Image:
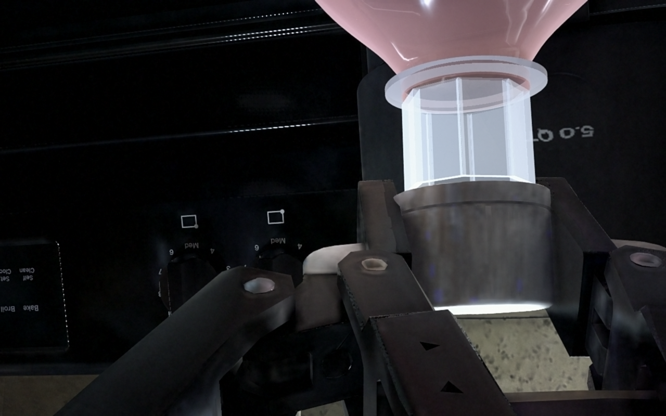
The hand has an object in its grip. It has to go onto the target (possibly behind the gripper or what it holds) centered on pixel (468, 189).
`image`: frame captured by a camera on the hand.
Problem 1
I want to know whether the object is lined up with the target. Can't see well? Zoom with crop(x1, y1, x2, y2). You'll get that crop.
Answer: crop(360, 140, 580, 360)
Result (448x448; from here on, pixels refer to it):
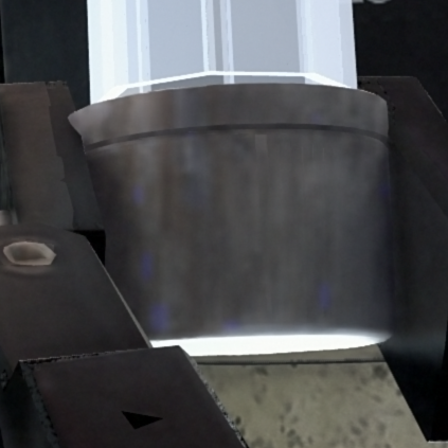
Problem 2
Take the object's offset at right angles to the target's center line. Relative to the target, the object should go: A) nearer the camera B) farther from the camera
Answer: B
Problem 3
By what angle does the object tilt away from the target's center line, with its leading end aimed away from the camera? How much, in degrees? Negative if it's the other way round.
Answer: 0
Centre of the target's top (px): [219, 100]
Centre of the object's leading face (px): [221, 112]
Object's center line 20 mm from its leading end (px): [234, 312]
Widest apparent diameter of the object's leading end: 323 px
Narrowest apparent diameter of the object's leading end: 65 px
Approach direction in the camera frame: [-0.02, -0.98, 0.19]
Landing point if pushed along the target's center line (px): [220, 97]
